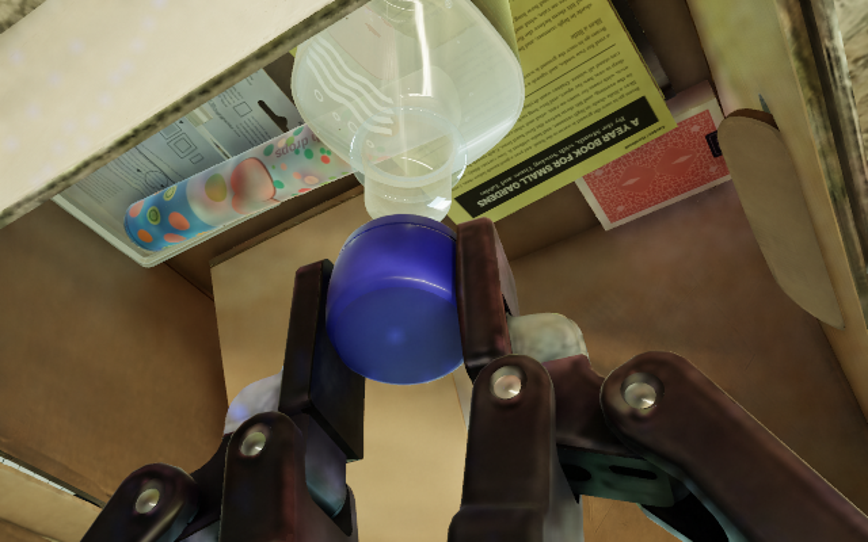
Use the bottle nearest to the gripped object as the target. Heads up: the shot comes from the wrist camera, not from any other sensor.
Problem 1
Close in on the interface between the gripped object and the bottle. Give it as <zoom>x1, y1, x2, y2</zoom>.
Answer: <zoom>210, 10, 630, 430</zoom>
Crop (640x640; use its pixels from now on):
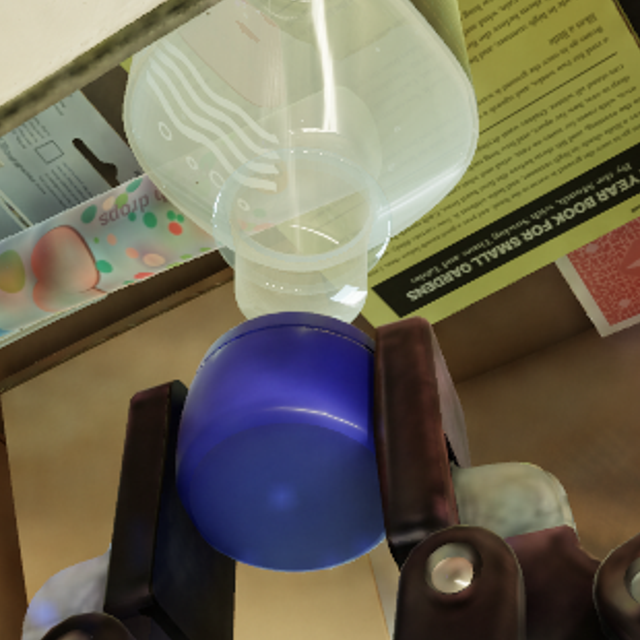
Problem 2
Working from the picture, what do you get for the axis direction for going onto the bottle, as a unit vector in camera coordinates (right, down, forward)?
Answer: [-0.02, -0.74, 0.68]
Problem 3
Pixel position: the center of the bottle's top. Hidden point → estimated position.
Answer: [301, 292]
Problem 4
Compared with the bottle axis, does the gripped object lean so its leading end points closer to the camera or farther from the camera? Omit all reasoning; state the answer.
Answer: Farther
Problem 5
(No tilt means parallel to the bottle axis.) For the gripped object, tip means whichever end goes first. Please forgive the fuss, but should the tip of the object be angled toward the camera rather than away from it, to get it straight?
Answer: Yes
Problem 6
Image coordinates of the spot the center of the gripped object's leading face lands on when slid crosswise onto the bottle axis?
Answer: [298, 454]
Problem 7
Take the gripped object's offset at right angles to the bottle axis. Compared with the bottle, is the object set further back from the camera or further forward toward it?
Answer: Further forward
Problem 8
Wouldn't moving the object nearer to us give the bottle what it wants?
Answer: No
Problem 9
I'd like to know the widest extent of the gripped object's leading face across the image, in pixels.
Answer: 204
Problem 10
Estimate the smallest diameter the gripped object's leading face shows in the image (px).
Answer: 159
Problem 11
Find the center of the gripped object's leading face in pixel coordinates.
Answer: [297, 392]
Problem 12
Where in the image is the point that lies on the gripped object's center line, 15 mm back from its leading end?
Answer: [293, 464]
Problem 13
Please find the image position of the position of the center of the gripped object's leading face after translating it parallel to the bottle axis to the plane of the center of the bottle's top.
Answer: [299, 230]
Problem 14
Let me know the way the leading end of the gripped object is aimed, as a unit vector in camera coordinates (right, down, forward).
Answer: [0.00, -0.63, 0.78]
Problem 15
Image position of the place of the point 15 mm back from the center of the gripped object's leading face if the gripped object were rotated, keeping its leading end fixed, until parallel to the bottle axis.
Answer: [295, 476]
